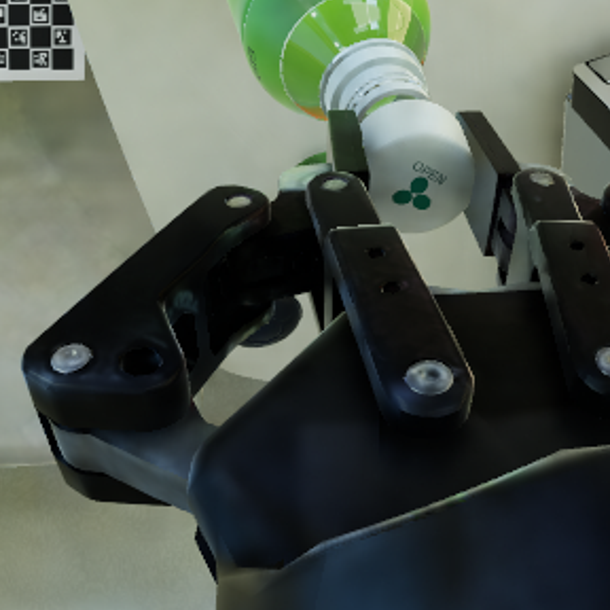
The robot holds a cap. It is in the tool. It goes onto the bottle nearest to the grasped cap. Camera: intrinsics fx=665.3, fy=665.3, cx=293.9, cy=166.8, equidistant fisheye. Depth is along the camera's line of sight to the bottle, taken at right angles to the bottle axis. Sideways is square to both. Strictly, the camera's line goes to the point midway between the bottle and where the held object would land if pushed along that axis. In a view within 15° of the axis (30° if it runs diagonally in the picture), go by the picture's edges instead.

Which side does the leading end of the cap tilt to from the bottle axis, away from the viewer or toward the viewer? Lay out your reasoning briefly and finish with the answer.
If it were straight, the cap would be seen about 43° from end-on
It's seen about 33° from end-on
Its tail end leans 43 - 33 = 10° toward the viewer, so its leading end points away from the viewer
Answer: away
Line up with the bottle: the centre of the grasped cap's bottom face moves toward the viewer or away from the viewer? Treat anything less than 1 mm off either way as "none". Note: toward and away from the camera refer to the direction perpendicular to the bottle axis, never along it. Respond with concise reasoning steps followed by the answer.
Leading end at [407, 148], bottle at [394, 126]
Gap along the axis ≈ 14.1 mm
Pushed straight on, it lands at [389, 118]
Its miss has a component of 9.7 px toward the viewer
Scale that way ≈ 2.76 px/mm
Offset = 9.7 / 2.76 = 3.5 mm
Answer: away
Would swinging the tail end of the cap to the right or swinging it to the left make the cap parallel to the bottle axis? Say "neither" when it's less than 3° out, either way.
right
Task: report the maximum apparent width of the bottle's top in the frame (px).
90 px
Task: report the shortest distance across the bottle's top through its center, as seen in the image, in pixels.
68 px
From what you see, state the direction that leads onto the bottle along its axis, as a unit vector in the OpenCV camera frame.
[-0.22, -0.62, 0.76]
